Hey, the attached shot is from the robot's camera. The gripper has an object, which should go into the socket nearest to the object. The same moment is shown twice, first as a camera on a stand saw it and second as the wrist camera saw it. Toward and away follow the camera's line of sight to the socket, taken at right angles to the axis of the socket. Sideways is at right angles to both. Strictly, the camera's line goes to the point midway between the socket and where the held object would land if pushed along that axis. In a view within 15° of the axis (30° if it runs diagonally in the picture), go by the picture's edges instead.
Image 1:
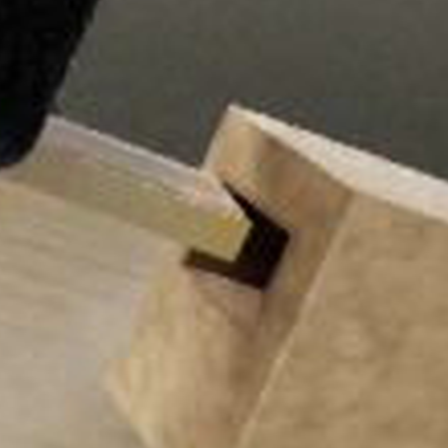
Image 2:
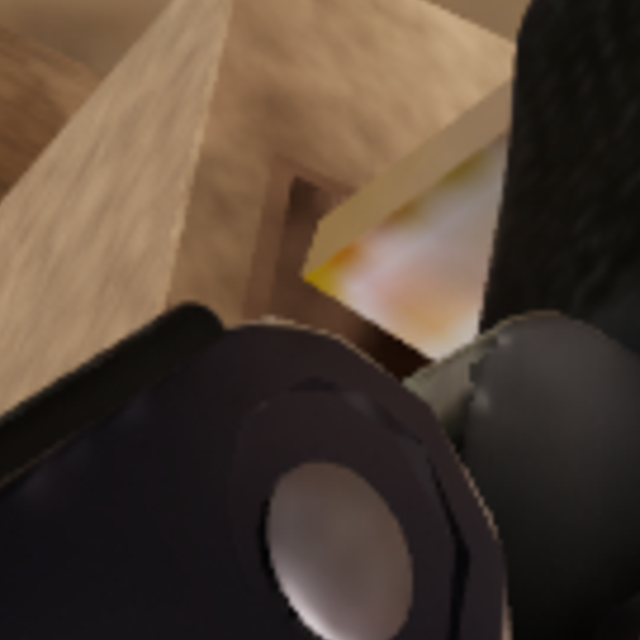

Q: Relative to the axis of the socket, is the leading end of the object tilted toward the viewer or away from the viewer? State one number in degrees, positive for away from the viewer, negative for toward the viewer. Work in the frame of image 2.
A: -4
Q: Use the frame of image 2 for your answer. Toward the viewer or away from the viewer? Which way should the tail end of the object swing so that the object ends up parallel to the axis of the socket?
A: toward
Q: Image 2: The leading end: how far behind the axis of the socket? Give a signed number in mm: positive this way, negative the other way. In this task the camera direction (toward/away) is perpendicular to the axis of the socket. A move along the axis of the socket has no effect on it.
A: -4.5
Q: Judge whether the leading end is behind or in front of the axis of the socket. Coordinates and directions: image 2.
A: in front
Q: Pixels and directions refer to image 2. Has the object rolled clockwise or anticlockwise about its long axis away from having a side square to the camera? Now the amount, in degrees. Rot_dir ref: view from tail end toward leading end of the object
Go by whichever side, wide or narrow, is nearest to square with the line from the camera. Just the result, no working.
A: anticlockwise, 28°
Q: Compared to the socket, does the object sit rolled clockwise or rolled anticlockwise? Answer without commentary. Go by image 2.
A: clockwise
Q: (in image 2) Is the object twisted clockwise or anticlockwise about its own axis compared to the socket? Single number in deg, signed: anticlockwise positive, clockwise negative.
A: -9
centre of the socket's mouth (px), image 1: (233, 250)
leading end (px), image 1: (229, 219)
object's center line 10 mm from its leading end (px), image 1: (132, 184)
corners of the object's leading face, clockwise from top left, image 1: (226, 179), (253, 223), (232, 262), (207, 215)
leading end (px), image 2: (376, 298)
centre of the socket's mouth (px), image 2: (397, 298)
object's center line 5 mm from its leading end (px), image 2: (434, 256)
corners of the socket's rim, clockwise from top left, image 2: (293, 174), (519, 278), (504, 425), (265, 321)
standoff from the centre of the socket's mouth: 3.7 mm
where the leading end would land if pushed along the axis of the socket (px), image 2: (342, 330)
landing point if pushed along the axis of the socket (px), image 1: (262, 231)
